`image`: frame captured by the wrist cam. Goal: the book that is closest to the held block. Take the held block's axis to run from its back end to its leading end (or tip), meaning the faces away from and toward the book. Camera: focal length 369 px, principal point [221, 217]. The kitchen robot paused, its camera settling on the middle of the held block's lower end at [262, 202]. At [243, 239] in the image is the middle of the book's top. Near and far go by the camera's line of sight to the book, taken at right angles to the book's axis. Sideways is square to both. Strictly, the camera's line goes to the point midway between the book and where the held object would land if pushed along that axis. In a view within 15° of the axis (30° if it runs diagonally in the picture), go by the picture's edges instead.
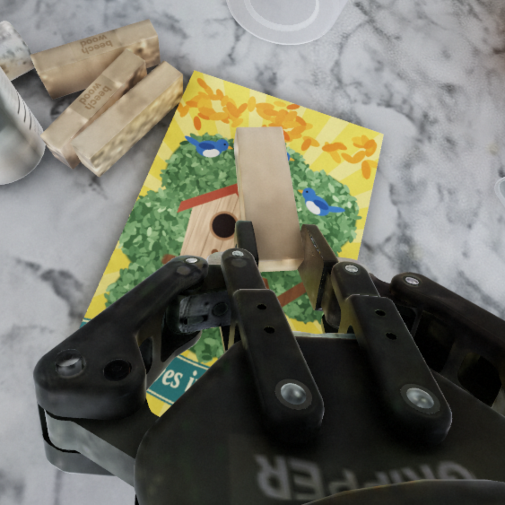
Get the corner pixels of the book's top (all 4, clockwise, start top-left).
[194, 69], [384, 133], [312, 473], [54, 380]

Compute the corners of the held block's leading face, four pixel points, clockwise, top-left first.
[233, 144], [276, 144], [297, 271], [245, 273]

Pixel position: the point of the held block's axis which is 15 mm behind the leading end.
[267, 187]

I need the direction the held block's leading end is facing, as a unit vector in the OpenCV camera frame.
[-0.07, 0.46, 0.89]

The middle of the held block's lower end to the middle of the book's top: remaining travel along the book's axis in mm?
22.5 mm

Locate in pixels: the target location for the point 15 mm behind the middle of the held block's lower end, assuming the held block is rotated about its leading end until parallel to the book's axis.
[268, 191]

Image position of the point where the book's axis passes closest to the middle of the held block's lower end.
[250, 227]

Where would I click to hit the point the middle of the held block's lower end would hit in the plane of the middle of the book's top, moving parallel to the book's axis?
[254, 216]

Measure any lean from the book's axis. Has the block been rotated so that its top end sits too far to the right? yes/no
no

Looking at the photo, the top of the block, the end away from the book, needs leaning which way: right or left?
right

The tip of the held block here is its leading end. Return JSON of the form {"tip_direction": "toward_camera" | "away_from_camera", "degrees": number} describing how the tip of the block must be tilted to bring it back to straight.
{"tip_direction": "away_from_camera", "degrees": 7}

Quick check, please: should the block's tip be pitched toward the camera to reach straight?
No

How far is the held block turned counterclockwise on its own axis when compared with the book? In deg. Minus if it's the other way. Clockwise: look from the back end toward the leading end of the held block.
+21

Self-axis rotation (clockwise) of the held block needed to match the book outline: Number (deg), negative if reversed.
+21

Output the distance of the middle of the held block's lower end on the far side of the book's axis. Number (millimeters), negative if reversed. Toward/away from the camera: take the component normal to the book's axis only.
+15.2

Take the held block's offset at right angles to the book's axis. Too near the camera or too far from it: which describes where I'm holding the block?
Too far from it.

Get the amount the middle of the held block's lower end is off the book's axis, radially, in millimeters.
15.2 mm

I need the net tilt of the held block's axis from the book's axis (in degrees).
9°
